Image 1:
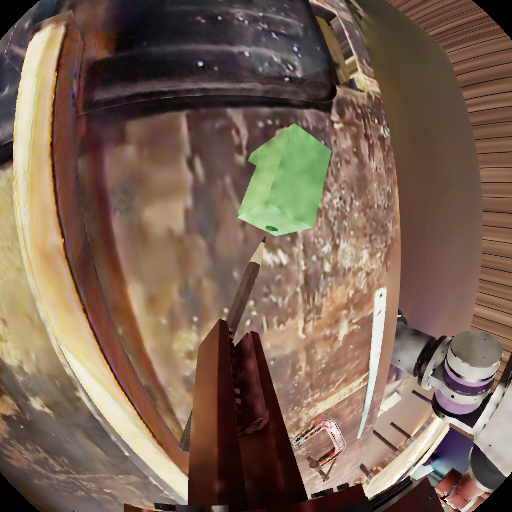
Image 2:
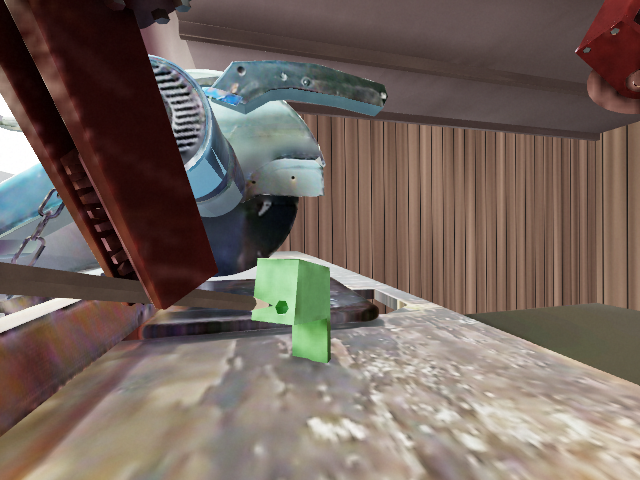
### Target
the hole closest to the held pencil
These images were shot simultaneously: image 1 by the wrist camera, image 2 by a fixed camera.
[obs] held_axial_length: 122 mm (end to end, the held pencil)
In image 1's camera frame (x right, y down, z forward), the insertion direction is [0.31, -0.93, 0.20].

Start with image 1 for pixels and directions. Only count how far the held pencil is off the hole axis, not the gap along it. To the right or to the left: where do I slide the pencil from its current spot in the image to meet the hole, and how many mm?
To the right, 1.7 mm

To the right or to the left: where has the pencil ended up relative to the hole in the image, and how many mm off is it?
To the left, 1.7 mm

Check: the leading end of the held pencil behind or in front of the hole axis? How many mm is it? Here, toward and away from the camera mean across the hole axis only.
2.0 mm in front

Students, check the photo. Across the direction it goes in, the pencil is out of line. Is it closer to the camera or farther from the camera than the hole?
Closer

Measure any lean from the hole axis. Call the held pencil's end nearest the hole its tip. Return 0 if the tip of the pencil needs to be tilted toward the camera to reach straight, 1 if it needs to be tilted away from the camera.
0

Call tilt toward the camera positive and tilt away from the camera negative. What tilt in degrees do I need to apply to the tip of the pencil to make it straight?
+6°
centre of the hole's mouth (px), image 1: [271, 228]
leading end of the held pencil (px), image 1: [265, 236]
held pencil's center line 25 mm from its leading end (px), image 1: [248, 280]
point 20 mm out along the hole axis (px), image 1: [260, 262]
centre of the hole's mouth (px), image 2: [281, 307]
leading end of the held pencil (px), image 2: [272, 305]
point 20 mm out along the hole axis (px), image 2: [260, 309]
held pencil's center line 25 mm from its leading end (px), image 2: [237, 302]
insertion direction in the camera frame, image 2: [0.37, 0.19, 0.91]
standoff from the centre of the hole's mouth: 6.0 mm
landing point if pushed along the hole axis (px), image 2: [278, 305]
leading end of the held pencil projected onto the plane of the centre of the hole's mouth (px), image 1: [268, 226]
